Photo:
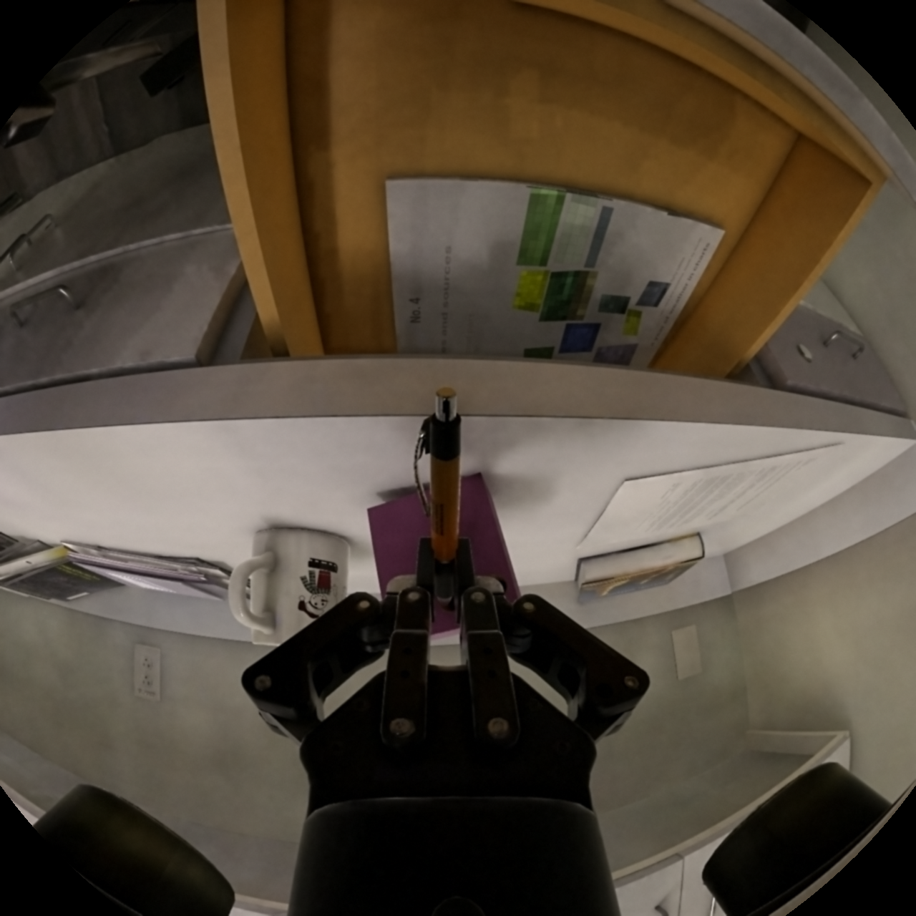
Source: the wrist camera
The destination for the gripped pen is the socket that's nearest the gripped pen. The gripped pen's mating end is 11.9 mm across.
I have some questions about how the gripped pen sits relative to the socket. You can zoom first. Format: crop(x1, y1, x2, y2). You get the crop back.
crop(410, 540, 510, 640)
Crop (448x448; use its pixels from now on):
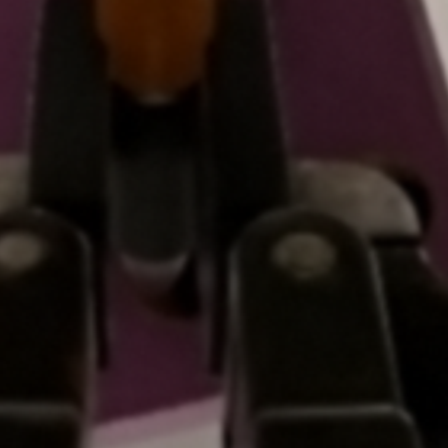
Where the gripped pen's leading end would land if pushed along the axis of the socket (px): [162, 287]
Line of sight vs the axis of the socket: 16 deg
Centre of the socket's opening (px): [180, 265]
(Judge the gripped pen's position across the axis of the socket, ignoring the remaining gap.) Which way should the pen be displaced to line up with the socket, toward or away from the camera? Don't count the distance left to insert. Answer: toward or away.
toward
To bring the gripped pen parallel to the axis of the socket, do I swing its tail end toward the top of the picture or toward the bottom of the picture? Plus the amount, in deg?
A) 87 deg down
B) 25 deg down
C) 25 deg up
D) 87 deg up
B
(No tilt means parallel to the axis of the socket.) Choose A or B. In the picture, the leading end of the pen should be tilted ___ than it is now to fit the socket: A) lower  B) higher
B
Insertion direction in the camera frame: [0.23, 0.44, 0.87]
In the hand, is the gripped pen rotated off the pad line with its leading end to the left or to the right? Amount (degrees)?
Right, 1 deg
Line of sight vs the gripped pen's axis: 27 deg
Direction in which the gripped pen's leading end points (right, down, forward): [-0.03, 0.75, 0.66]
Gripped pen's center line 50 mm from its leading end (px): [154, 69]
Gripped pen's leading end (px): [154, 284]
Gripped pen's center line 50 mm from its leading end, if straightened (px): [23, 239]
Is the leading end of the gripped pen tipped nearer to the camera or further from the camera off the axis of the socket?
Further
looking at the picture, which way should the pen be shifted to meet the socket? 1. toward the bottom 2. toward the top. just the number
2
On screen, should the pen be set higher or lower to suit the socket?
higher
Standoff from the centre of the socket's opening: 4 mm
